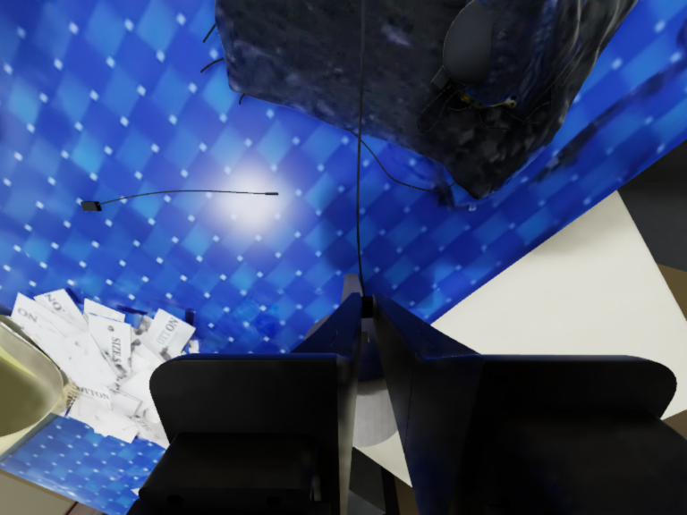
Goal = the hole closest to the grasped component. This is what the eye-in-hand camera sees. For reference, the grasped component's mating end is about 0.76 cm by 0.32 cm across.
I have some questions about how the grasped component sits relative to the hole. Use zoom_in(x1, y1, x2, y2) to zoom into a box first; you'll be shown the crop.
zoom_in(290, 230, 420, 360)
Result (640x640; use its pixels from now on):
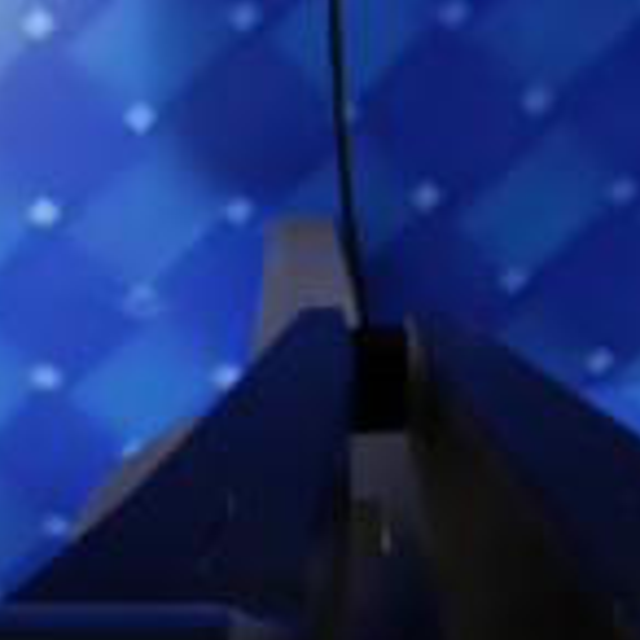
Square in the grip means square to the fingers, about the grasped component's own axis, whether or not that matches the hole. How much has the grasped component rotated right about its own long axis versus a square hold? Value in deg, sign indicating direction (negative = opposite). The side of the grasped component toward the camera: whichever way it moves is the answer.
3
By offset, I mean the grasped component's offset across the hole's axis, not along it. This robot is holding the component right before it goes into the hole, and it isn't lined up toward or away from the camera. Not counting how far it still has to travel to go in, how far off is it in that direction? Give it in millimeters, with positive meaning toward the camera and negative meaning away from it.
-2 mm
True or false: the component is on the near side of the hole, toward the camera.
False
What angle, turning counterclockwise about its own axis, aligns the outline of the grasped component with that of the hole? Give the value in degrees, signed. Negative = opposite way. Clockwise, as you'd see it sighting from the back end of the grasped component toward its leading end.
-2
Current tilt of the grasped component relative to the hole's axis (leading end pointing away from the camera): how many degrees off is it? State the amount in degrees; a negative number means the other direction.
8
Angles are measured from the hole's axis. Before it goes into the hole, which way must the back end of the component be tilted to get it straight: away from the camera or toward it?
The back end must be tilted 8° away from the camera.
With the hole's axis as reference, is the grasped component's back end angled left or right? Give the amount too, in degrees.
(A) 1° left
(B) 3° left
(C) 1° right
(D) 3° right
D
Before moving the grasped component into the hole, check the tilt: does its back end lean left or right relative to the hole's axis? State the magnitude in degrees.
3° right
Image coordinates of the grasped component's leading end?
(373, 424)
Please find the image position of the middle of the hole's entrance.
(322, 528)
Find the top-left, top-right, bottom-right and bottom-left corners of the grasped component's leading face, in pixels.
(336, 414), (405, 411), (410, 434), (339, 437)
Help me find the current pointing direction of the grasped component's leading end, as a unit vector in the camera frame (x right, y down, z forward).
[0.02, 0.88, 0.48]
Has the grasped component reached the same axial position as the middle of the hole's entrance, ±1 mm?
No
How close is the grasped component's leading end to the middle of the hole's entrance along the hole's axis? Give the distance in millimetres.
11 mm
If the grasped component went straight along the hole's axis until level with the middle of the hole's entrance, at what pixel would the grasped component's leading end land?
(376, 513)
